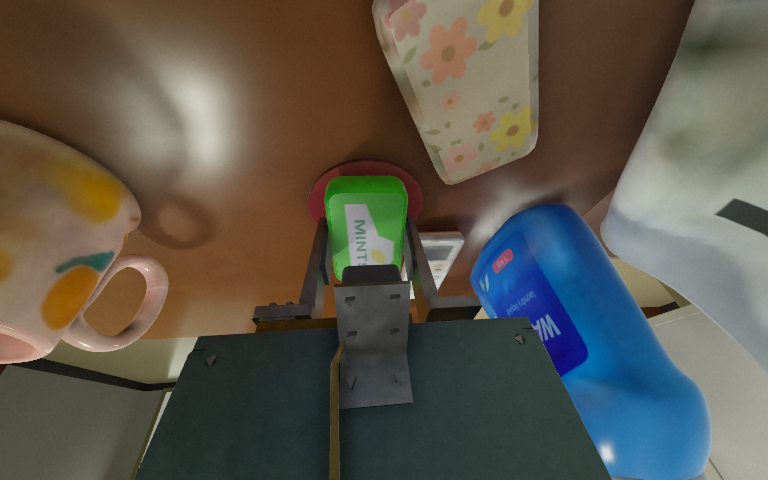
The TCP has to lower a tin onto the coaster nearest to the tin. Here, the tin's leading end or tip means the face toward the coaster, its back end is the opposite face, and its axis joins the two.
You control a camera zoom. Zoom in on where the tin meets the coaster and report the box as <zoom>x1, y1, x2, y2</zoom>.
<zoom>250, 70, 500, 320</zoom>
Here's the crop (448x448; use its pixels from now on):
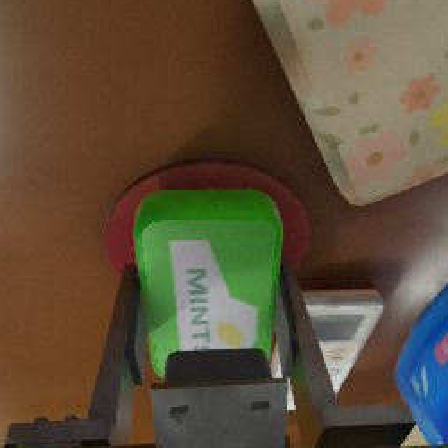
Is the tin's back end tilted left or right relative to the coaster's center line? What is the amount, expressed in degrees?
0°
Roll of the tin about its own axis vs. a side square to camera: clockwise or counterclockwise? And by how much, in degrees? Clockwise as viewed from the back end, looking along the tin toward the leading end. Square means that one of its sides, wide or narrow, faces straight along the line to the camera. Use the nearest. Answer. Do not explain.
Clockwise, 2°
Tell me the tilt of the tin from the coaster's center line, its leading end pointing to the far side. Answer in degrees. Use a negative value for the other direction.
14
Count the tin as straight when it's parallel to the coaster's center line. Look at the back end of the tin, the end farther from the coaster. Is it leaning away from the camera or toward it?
Toward it
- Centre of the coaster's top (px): [209, 250]
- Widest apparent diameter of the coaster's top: 208 px
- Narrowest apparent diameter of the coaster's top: 146 px
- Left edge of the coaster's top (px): [105, 256]
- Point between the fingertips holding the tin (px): [209, 284]
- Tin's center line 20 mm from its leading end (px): [210, 310]
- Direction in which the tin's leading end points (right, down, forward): [-0.09, -0.64, 0.77]
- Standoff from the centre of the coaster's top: 17.8 mm
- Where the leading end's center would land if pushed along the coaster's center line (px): [206, 249]
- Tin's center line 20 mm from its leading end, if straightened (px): [211, 318]
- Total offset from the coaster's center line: 1.3 mm
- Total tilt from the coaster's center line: 14°
